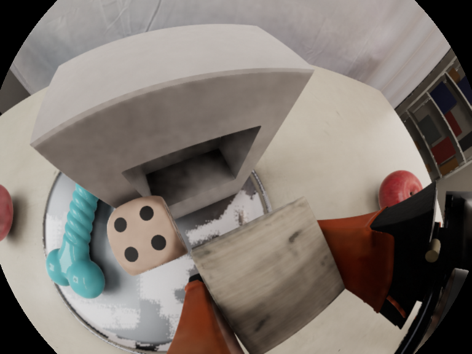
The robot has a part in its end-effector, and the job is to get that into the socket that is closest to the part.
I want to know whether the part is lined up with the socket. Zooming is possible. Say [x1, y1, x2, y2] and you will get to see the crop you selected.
[80, 40, 370, 330]
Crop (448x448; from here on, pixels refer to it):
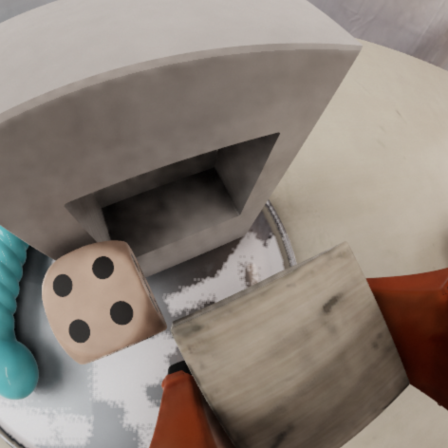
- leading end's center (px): (244, 291)
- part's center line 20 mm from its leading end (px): (272, 348)
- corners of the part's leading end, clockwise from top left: (171, 321), (279, 271), (347, 239), (168, 328)
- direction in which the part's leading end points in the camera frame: [-0.43, -0.87, 0.24]
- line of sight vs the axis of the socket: 68.0°
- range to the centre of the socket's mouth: 7.8 cm
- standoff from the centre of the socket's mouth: 28 mm
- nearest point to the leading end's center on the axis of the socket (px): (222, 301)
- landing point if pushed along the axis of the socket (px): (204, 212)

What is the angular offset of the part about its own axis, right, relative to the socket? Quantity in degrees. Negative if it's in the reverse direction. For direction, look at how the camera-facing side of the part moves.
1.5

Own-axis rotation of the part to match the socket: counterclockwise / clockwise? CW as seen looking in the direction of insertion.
counterclockwise

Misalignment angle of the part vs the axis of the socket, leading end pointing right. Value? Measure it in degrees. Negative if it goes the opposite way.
1.4

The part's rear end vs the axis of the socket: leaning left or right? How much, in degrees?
1.4° left

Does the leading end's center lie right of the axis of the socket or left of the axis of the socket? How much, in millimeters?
7 mm right

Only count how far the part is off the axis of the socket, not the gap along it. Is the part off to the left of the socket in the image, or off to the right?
It's off to the right.

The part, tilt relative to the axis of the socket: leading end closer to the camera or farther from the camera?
closer

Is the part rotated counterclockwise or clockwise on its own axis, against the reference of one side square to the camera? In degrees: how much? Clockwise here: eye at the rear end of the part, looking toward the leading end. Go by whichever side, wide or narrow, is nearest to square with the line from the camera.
15.3° clockwise

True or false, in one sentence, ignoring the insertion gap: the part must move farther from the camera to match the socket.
False, it must not move farther from the camera.

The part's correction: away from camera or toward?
Toward the camera.

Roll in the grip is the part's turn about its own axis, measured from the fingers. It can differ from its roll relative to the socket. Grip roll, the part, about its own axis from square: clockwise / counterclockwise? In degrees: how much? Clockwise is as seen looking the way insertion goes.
0.9° clockwise
